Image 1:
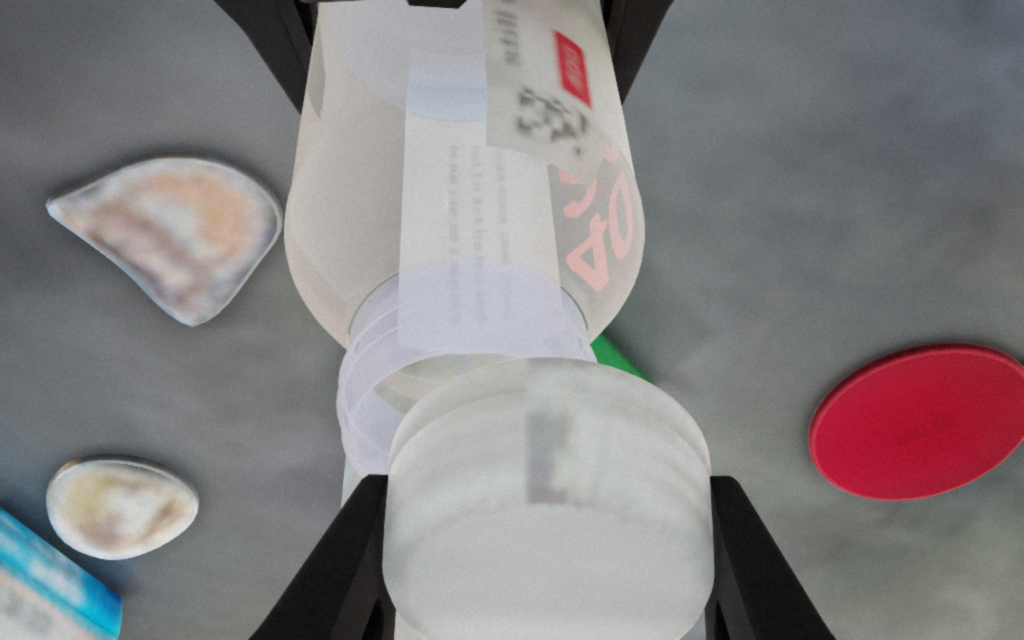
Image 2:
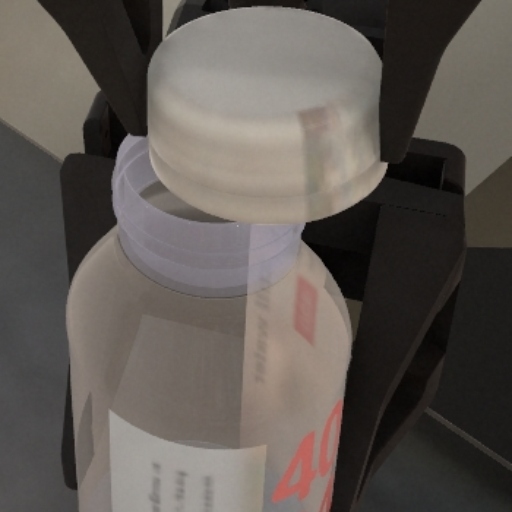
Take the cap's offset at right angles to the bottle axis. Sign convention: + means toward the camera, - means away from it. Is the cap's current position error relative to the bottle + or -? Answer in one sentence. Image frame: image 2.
The error is +.
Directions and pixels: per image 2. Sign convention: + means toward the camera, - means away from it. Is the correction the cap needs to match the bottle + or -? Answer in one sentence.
The correction is -.
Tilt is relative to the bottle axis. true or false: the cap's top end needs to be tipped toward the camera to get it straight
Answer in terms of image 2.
true
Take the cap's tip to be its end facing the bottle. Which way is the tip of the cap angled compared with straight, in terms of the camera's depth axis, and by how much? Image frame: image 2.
Toward the camera, 2°
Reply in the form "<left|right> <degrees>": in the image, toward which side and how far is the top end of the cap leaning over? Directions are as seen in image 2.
left 4
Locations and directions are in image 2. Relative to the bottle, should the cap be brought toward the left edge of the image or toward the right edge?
It should be brought toward the left edge.
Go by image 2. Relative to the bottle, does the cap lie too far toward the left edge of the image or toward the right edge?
It lies too far toward the right edge.
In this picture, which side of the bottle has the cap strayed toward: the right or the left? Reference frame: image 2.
It has strayed toward the right.
